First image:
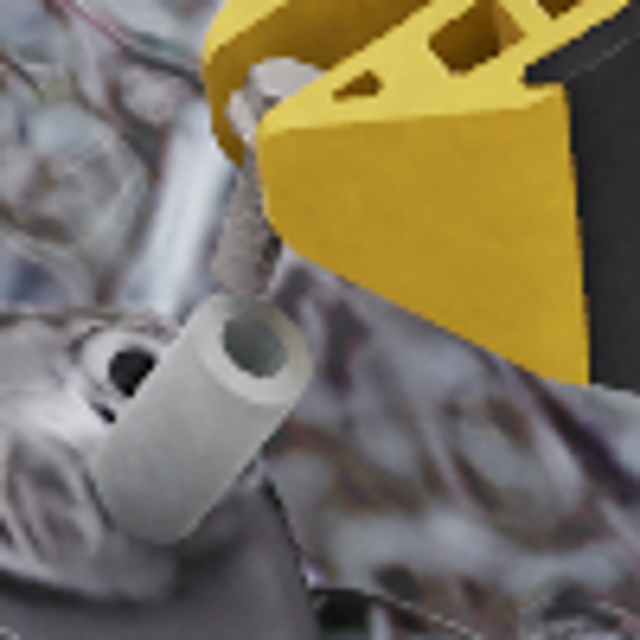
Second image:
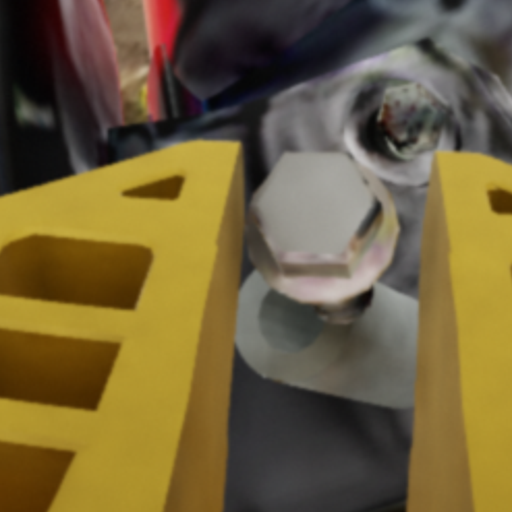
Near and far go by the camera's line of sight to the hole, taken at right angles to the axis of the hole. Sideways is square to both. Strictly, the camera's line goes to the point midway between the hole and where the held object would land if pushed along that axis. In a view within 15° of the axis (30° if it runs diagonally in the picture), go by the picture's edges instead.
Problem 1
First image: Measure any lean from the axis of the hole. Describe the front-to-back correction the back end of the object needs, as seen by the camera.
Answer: Leaning toward the camera
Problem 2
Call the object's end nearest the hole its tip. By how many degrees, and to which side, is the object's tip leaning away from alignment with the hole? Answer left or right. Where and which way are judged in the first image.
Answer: 16 degrees, right
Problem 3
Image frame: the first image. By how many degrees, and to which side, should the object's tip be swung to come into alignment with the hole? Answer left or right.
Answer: 16 degrees, left
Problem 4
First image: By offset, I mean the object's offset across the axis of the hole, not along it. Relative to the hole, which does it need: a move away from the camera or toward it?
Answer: toward
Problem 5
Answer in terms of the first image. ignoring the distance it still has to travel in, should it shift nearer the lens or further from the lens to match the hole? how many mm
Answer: nearer the lens, 4.4 mm
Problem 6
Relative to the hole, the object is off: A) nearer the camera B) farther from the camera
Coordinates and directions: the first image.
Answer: B
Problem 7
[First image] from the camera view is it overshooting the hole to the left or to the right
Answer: to the left
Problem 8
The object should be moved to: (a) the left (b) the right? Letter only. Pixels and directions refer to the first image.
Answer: b
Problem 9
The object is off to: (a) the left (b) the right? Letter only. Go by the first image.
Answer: a
